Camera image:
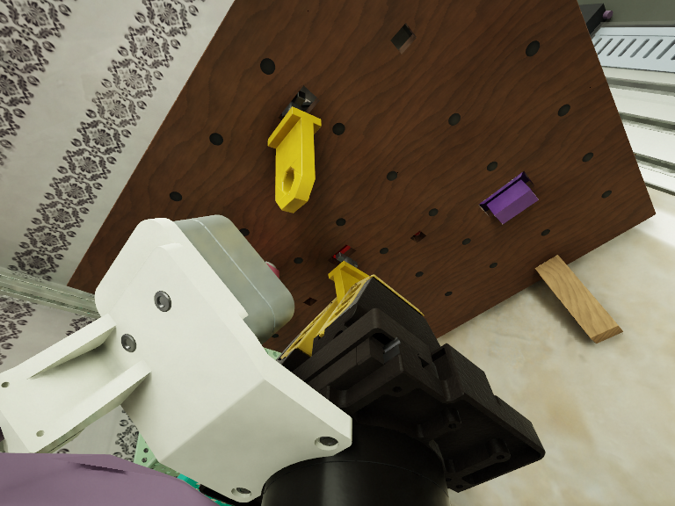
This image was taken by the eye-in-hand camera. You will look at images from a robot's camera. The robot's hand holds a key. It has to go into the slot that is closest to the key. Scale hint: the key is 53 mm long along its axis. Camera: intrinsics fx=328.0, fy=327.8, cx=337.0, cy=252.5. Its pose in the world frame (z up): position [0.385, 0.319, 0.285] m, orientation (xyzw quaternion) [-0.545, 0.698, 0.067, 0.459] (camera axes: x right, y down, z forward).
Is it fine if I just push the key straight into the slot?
Not yet. Tilt the key's back end 3° to the far side, pivoting on its leading end. Move the key 3 mm left. Then push it straight in.
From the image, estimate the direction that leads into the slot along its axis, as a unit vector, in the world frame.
[0.97, 0.24, -0.02]
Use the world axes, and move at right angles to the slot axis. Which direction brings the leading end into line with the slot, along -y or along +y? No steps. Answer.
+y
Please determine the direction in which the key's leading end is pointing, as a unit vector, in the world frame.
[0.96, 0.26, -0.06]
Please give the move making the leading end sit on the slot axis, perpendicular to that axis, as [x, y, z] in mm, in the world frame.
[-0.5, 2.1, 1.5]
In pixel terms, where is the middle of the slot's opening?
[341, 255]
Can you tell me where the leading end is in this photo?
[346, 258]
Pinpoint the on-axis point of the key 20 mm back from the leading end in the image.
[351, 281]
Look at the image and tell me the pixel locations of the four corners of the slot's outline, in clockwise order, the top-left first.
[327, 260], [346, 244], [356, 250], [337, 266]
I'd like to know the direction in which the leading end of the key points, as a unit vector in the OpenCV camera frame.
[-0.12, -0.67, 0.74]
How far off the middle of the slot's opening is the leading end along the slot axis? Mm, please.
4 mm
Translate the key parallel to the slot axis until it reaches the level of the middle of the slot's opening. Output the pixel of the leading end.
[345, 254]
